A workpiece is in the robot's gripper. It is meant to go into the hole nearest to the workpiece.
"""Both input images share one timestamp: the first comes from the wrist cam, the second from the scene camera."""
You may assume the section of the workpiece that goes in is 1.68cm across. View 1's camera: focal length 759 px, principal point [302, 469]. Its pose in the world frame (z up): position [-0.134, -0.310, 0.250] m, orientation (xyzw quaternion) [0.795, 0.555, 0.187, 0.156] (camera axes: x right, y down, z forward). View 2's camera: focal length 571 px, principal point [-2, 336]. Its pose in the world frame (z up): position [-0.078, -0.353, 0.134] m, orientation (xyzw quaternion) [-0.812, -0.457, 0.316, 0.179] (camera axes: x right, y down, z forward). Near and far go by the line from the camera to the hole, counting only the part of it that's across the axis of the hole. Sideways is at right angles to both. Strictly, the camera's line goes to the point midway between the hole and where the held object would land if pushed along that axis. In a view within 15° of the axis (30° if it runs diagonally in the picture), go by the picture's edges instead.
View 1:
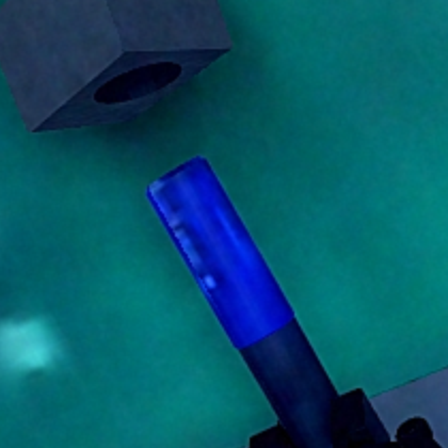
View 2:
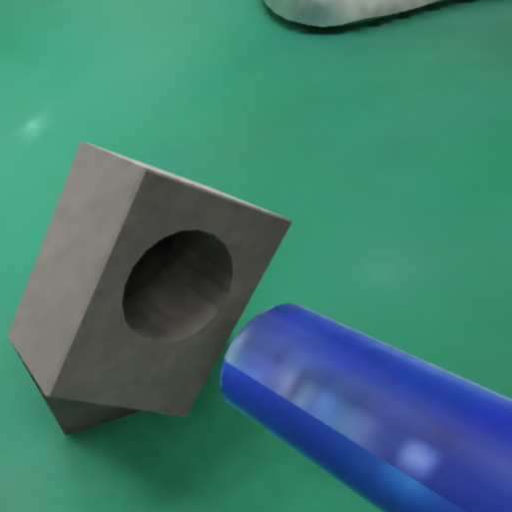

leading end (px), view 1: [173, 171]
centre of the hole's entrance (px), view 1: [138, 83]
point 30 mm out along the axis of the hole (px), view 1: [188, 216]
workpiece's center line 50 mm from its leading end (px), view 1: [280, 357]
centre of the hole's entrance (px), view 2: [178, 289]
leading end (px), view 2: [258, 353]
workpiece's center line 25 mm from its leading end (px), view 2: [448, 461]
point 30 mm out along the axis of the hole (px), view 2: [310, 384]
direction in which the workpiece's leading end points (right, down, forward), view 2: [-0.47, -0.44, 0.76]
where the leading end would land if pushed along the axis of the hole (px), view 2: [183, 297]
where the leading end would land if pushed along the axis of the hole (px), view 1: [141, 85]

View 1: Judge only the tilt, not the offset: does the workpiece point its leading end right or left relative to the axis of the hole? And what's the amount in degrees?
left, 10°

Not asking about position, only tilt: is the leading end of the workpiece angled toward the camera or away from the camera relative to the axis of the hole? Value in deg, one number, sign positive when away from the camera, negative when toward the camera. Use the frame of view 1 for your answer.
-6

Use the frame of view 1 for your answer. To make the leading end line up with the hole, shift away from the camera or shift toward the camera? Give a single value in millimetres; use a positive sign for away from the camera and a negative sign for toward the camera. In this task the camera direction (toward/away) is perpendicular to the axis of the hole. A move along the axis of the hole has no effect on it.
-2.0

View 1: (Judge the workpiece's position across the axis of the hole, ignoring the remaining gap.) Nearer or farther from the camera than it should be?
farther

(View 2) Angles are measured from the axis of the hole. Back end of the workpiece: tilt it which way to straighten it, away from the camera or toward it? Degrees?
Toward the camera, 10°

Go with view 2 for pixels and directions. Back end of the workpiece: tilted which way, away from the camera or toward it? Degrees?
Away from the camera, 10°
